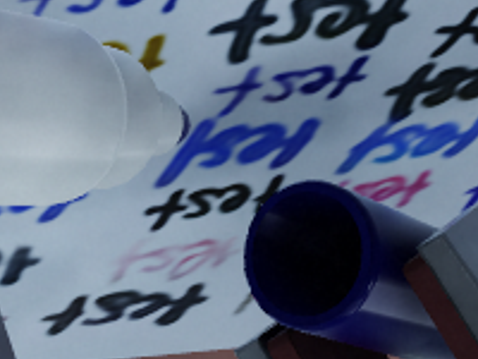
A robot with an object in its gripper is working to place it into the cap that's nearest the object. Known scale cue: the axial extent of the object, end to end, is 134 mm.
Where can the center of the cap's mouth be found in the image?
[305, 253]

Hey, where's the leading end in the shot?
[184, 125]

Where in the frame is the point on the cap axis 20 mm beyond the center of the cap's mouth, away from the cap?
[207, 218]

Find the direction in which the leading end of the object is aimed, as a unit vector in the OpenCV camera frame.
[0.55, 0.17, 0.82]

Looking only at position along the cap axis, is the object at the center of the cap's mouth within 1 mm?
no

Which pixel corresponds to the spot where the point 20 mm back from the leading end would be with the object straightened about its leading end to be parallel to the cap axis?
[63, 76]

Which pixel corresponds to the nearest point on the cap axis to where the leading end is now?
[150, 198]

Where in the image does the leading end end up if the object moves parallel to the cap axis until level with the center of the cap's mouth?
[336, 187]

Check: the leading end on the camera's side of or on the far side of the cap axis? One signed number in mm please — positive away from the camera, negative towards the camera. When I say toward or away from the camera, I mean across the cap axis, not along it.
-0.9

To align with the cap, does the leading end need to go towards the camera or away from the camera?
away

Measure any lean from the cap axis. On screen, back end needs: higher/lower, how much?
Higher, 7°

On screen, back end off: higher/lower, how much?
Lower, 7°

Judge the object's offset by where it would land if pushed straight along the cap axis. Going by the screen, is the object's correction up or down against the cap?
The correction is down on the screen.

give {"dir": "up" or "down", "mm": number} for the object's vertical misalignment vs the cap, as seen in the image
{"dir": "up", "mm": 7.8}

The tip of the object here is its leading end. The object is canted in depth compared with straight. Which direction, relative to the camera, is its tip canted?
Away from the camera

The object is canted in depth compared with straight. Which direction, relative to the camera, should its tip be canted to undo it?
Toward the camera
